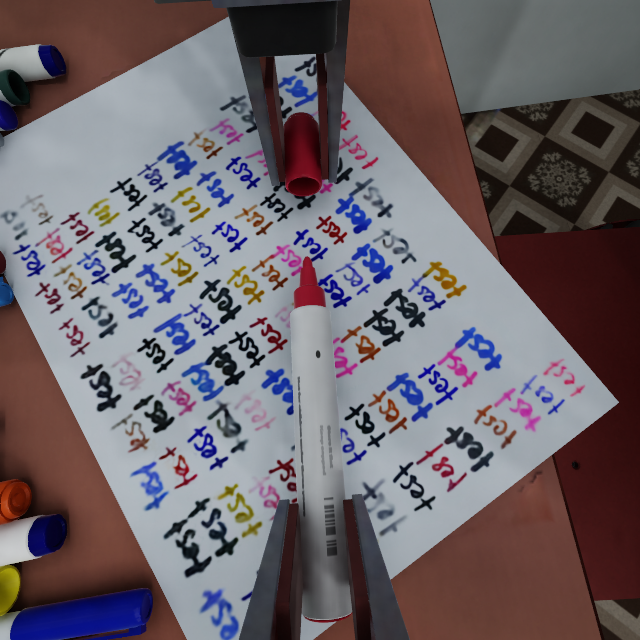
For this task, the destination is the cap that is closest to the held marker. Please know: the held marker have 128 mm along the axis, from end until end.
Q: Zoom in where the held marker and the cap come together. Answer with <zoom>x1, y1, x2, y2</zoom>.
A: <zoom>190, 130, 400, 340</zoom>
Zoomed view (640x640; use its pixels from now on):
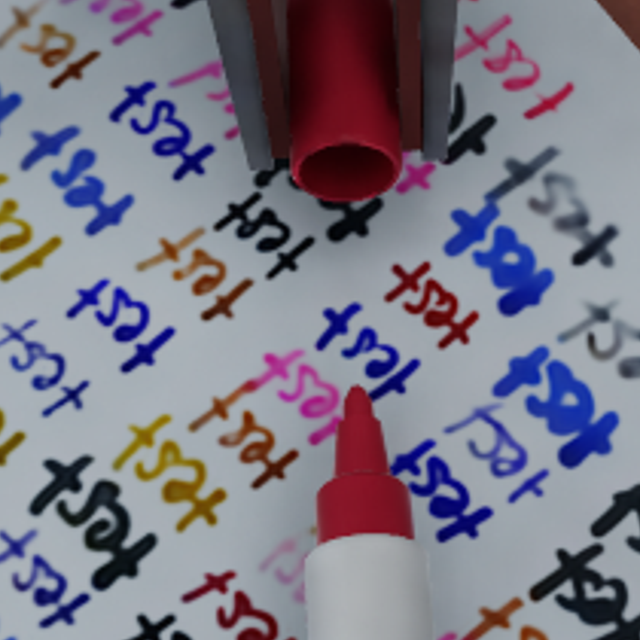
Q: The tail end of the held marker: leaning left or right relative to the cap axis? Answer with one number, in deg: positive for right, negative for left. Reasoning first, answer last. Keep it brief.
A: Leading end at (356, 384)
30 mm back along its center line: (368, 580)
If it were straight, that would be at (366, 589)
The difference has a component of 2.5 px right
At about 7.44 px/mm, that's 2.5 / 7.44 = 0.3 mm
Its tail end leans asin(0.3 / 30) = 1° that way, so its leading end points left
Final answer: 1
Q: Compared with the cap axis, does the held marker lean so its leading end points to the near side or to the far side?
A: Far side
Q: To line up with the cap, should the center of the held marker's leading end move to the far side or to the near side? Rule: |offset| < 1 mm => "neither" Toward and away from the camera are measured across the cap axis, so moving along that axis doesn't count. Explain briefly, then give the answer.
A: Leading end at (356, 384), cap at (347, 172)
Gap along the axis ≈ 31.2 mm
Pushed straight in, it lands at (347, 188)
Its miss has a component of 16.3 px to the far side
Scale that way ≈ 3.87 px/mm
Offset = 16.3 / 3.87 = 4.2 mm
Final answer: Near side
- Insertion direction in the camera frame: [-0.05, -0.97, 0.24]
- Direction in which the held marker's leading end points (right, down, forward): [-0.06, -0.93, 0.37]
